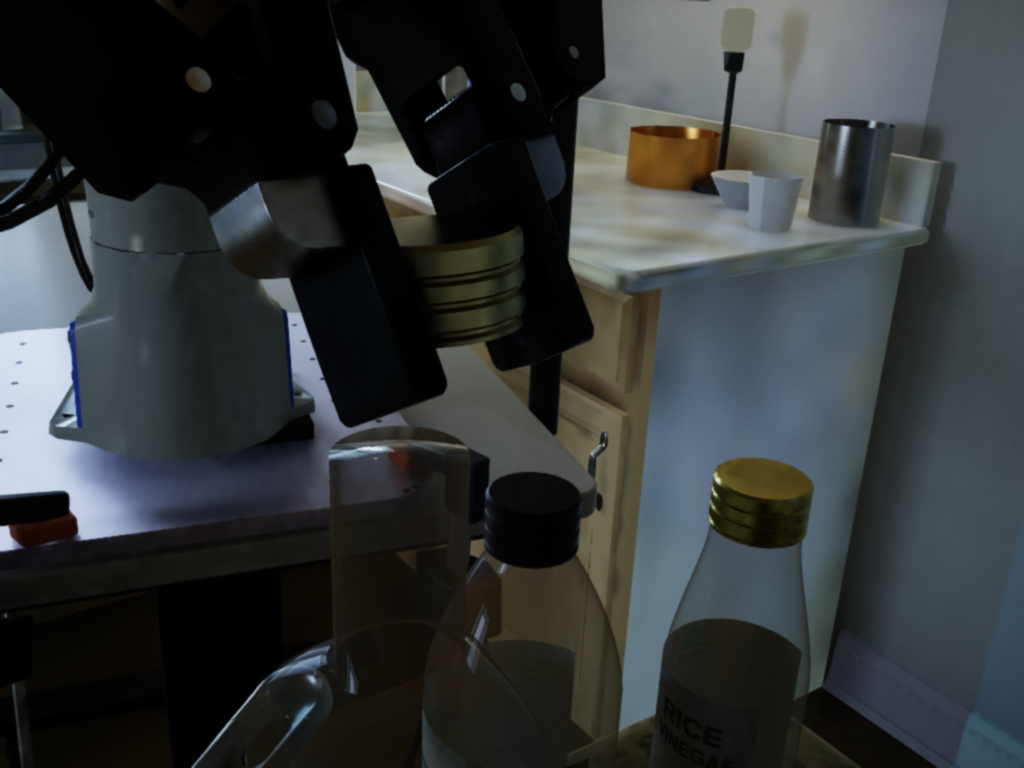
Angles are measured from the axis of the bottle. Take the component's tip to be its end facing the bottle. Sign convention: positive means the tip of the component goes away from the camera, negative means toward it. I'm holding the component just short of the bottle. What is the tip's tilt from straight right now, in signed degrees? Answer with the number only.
-3
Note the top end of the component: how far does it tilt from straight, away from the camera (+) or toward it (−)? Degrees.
3°
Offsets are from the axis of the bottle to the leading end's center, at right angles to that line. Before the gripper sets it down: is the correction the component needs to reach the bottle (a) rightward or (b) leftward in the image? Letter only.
b
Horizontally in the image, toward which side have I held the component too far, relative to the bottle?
The right.
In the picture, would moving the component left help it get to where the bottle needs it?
Yes
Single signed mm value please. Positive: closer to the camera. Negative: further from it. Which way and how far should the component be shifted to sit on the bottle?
5
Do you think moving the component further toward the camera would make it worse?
No
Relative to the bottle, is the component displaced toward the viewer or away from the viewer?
Away from the viewer
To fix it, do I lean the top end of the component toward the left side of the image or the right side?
Right side
